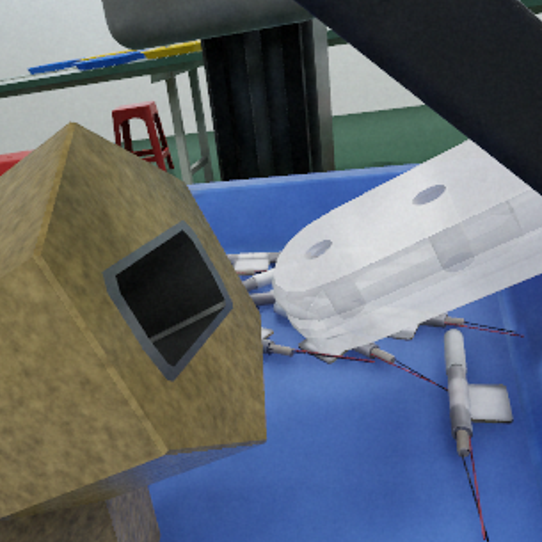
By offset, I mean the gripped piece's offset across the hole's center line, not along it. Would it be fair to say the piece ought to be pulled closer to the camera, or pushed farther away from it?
pulled

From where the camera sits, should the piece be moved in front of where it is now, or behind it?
in front

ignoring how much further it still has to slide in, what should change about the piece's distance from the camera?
make it closer

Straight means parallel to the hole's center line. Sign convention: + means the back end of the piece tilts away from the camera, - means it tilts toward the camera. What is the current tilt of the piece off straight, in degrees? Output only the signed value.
+4

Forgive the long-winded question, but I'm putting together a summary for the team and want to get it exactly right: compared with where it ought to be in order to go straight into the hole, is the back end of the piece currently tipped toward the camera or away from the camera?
Away

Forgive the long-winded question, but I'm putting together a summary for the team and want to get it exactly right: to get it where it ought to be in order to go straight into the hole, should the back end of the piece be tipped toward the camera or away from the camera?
Toward

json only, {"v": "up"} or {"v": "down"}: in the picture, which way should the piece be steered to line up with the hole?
{"v": "up"}
